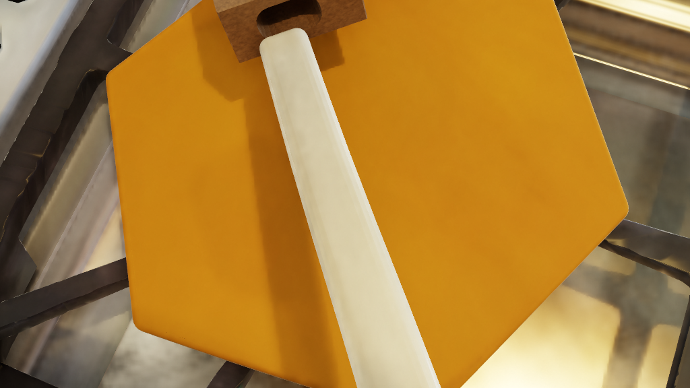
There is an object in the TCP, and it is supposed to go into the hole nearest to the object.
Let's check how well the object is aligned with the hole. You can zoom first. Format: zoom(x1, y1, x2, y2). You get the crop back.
zoom(200, 0, 470, 270)
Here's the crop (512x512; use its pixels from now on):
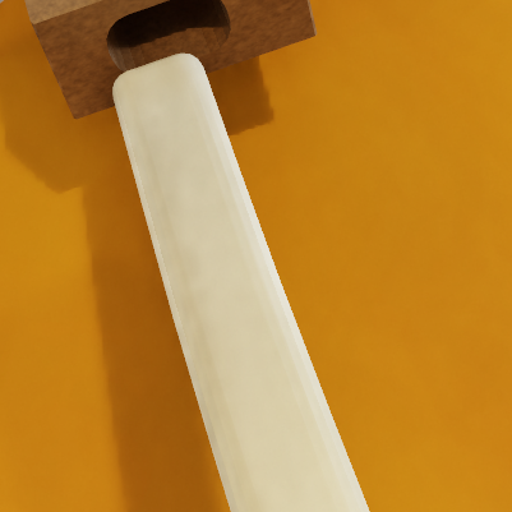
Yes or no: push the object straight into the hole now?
No. Swing the object's back end 10 deg away from the viewer, pivoting on its leading end. Shift the object 4.1 mm to the right and 2.0 mm toward the viewer. Then guide it straight in.
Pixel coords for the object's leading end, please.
(155, 74)
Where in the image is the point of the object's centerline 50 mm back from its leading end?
(222, 276)
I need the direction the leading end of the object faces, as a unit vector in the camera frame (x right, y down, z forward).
[-0.23, -0.68, 0.69]
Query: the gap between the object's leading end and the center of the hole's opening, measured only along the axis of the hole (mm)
5.5 mm
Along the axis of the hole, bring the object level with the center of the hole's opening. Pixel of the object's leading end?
(148, 51)
